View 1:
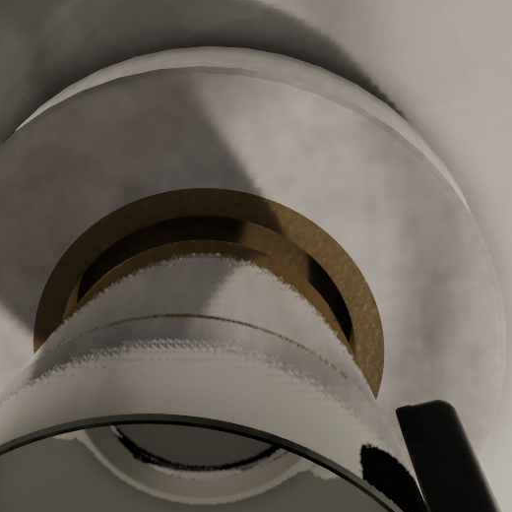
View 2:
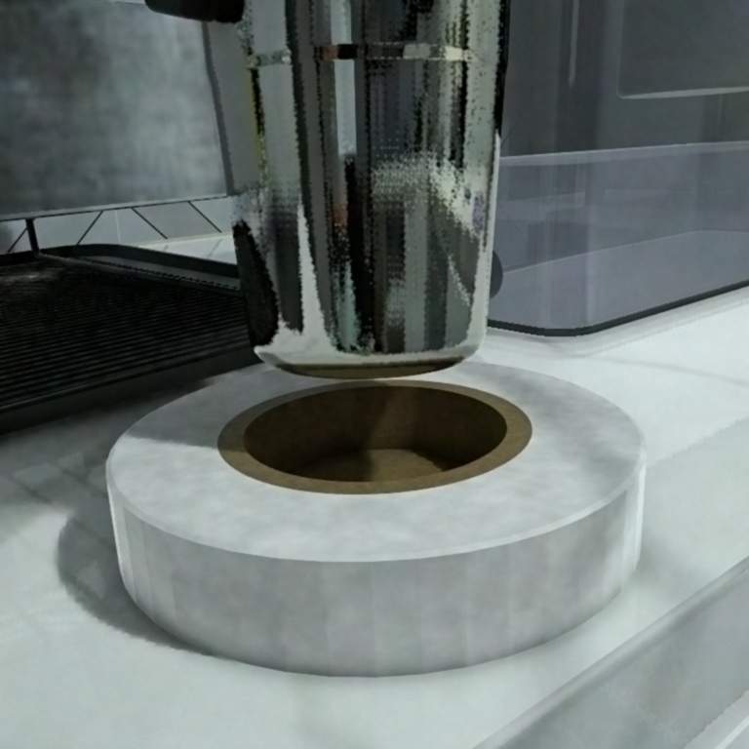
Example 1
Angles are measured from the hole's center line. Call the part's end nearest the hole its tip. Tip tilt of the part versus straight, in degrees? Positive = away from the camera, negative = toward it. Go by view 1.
+4°

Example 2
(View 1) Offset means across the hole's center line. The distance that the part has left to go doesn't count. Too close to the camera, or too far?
Too close.

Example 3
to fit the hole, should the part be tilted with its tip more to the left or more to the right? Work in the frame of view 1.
right

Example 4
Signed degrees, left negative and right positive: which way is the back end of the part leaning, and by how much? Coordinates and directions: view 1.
+2°
